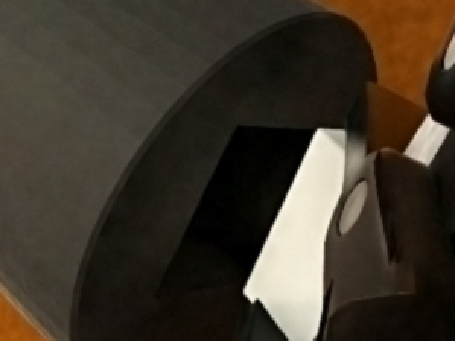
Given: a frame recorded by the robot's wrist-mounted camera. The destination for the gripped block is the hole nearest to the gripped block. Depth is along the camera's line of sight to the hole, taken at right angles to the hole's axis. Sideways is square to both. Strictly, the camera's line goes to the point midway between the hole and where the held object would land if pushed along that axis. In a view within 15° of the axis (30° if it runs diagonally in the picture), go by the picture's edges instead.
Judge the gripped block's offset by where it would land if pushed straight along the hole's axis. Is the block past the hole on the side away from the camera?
Yes

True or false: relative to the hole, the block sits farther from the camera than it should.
True

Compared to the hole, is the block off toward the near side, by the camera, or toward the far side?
Toward the far side, 1.3 mm.

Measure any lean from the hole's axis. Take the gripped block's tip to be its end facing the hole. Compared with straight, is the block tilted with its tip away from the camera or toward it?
It's tilted with its tip away from the camera.

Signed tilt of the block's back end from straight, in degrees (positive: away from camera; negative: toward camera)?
-12°

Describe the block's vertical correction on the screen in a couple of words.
Move it down

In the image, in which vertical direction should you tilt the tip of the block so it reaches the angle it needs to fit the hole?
Down

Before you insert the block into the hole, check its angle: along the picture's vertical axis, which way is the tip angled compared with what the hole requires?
Up

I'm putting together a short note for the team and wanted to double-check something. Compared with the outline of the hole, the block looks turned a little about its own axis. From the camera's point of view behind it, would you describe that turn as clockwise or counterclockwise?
Counterclockwise

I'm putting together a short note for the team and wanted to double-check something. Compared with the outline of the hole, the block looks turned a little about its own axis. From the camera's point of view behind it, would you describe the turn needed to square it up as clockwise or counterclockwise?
Clockwise

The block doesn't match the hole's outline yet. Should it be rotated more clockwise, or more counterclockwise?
It should be rotated more clockwise.
